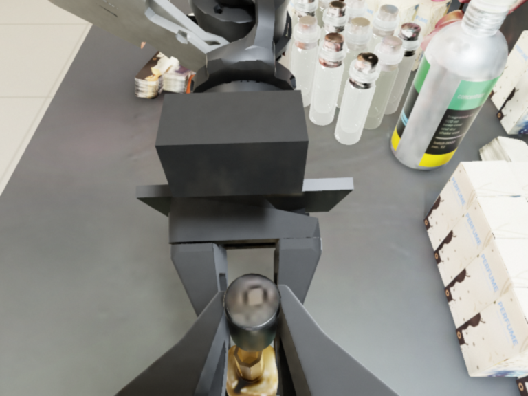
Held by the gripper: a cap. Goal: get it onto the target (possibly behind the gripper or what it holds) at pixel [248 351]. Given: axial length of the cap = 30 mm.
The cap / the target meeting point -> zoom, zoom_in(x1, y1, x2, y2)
zoom_in(190, 256, 330, 396)
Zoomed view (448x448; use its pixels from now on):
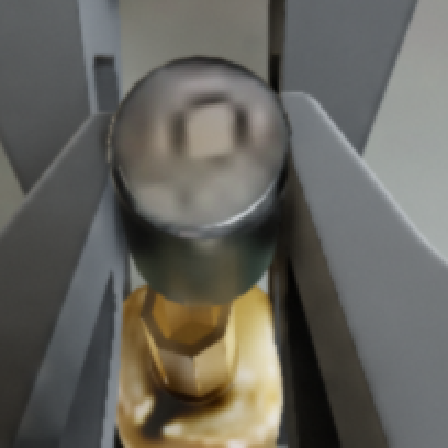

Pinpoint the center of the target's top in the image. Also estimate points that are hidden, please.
(186, 307)

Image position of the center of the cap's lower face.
(202, 230)

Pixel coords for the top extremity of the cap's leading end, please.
(204, 155)

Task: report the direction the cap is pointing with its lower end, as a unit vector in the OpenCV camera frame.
[-0.02, 0.55, 0.83]

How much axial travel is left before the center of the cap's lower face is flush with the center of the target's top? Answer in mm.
Can't tell exactly when looking along the axis: about 20 to 38 mm. A look from the side would settle it.

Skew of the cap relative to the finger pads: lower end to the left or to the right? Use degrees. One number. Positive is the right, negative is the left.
0.1

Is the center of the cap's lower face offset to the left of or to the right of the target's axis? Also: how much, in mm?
2.9 mm right

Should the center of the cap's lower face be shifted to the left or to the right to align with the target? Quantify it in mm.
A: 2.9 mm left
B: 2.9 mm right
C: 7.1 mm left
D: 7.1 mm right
A

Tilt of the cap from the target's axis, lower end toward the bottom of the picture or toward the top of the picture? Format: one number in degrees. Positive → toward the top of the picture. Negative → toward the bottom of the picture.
3.3

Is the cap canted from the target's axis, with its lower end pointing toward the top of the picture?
Yes

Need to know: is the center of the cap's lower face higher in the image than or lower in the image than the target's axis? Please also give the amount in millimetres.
0.5 mm lower
